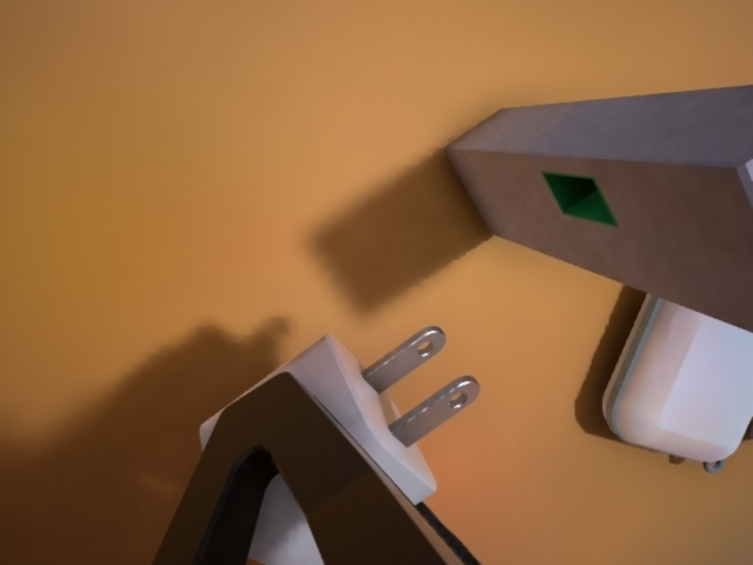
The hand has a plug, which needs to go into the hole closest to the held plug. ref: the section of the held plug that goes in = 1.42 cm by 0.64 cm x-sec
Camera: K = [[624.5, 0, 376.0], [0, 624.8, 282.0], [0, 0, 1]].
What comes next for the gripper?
Swing the plug's tail end 7 degrees toward the camera, pivoting on its leading end. Turn it 26 degrees counterclockwise, as seen from its tail end. Shift the plug 10.9 mm up in the image. Then slide it straight in.

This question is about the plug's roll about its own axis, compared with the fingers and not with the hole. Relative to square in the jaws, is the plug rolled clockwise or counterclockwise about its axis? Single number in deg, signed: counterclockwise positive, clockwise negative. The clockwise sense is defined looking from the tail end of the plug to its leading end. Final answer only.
-9

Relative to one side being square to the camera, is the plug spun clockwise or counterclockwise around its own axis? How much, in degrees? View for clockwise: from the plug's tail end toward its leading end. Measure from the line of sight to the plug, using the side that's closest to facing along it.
counterclockwise, 36 degrees

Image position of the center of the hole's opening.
x=577, y=197

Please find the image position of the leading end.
x=459, y=355

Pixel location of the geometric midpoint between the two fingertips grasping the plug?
x=311, y=442

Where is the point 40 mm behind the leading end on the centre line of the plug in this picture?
x=272, y=486

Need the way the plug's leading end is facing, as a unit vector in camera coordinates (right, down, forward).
[0.81, -0.58, -0.06]

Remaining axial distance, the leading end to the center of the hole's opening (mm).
33.6 mm

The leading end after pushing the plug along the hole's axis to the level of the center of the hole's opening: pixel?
x=616, y=246
